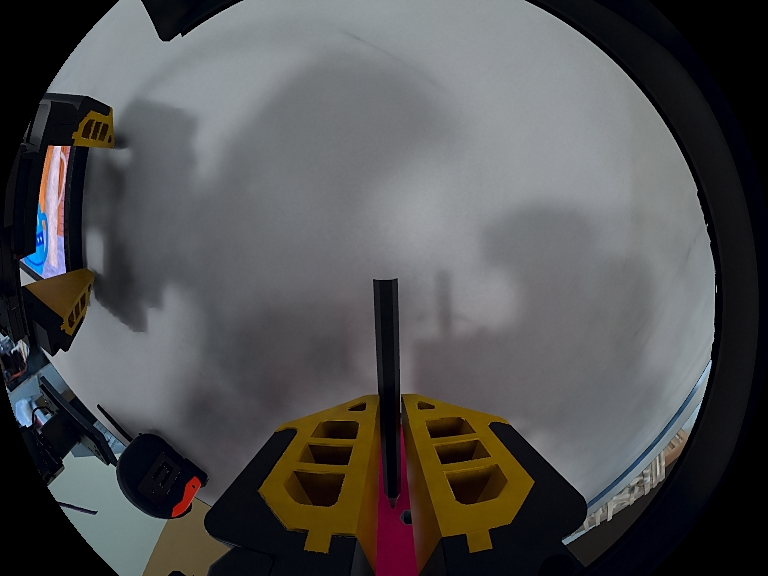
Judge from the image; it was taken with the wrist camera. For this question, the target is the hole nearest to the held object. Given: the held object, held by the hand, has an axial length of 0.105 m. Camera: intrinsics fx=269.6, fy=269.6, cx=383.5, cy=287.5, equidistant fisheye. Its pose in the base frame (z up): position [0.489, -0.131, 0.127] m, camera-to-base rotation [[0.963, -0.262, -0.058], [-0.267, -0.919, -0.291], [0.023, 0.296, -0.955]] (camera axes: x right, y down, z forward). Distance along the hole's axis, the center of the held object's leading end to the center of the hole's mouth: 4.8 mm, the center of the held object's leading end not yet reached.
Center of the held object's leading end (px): x=392, y=508
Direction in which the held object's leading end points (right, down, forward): [0.04, 0.99, 0.14]
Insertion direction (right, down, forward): [0.02, 0.95, 0.30]
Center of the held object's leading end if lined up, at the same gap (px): x=410, y=513
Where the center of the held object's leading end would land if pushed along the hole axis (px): x=392, y=512
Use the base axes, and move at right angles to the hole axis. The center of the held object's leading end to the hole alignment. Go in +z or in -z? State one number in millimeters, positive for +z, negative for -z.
3.5
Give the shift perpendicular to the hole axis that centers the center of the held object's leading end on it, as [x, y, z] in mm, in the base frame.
[7.5, -1.9, 3.5]
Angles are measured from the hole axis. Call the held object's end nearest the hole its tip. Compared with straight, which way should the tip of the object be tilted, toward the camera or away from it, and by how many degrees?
Away from the camera, 9°
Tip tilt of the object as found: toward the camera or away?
As found, the tip is tilted 9° toward the camera.
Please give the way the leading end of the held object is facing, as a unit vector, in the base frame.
[-0.23, -0.96, 0.16]
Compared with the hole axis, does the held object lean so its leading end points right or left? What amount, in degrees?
Right, 1°
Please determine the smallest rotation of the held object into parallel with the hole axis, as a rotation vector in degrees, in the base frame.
[9, -2, 0]
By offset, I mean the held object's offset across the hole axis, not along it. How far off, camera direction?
2.7 mm too far from the camera.
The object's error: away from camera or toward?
Away from the camera.
